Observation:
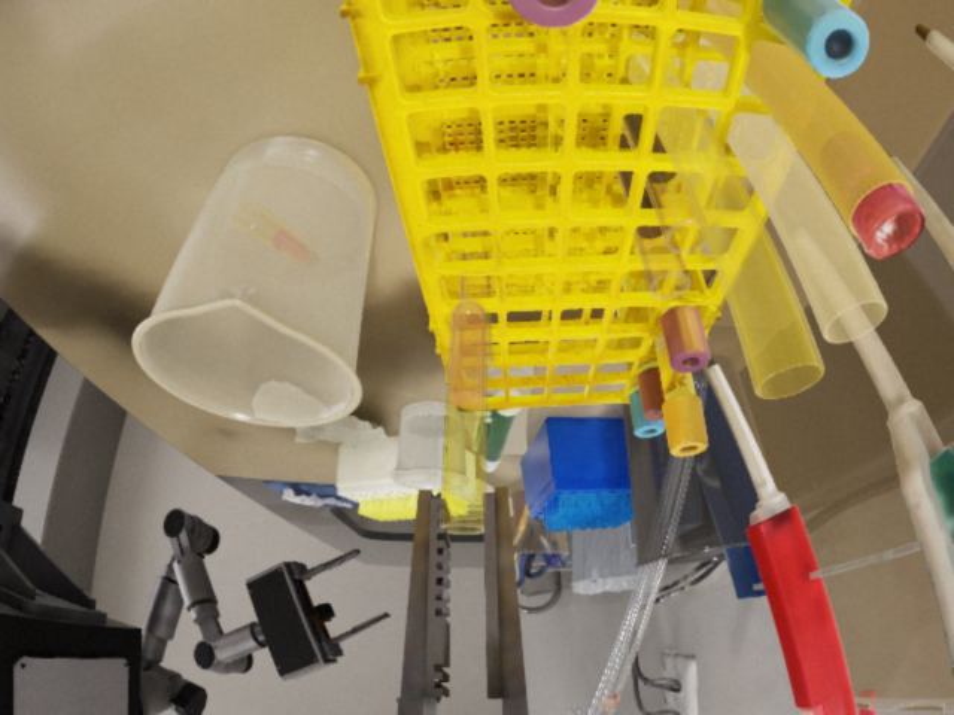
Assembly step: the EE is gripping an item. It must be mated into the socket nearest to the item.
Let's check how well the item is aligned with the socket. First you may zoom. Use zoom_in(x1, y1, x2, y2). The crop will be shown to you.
zoom_in(340, 210, 550, 420)
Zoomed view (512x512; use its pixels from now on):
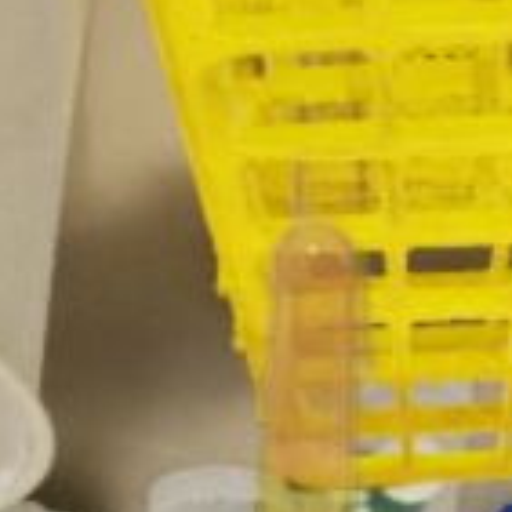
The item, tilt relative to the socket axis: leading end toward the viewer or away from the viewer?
Away
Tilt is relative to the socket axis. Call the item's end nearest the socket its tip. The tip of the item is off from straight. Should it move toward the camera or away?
toward
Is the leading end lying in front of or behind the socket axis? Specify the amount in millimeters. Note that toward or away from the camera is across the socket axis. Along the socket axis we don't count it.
2.7 mm behind
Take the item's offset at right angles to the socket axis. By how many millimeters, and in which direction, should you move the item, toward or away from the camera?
2.7 mm toward the camera
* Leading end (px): [316, 225]
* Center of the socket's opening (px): [318, 203]
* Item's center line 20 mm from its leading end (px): [312, 347]
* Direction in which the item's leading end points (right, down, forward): [0.02, -0.85, 0.53]
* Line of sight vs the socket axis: 52.2 degrees
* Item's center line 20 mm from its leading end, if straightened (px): [316, 350]
